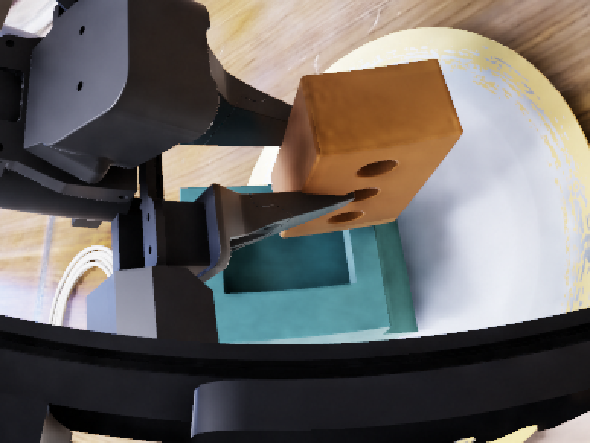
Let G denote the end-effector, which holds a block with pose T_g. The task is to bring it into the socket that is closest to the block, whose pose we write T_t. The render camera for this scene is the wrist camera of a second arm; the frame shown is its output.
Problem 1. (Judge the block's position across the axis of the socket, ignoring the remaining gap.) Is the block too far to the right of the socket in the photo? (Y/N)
Y
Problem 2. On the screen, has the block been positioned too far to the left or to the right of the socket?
It has been positioned too far to the right.
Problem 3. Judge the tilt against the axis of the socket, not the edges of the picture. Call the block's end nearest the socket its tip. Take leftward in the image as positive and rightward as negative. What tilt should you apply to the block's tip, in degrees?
-4.1°
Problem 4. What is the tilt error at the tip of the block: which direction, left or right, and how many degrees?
Left, 4.1°
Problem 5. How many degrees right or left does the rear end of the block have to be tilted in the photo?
4.1° left.
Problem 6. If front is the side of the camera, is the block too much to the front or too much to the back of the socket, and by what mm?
Too much to the back, 31 mm.
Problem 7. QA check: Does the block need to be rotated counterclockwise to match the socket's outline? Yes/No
No
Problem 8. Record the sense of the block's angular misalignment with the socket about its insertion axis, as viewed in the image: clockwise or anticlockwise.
anticlockwise
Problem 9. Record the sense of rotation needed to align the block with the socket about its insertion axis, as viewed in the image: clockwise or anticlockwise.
clockwise
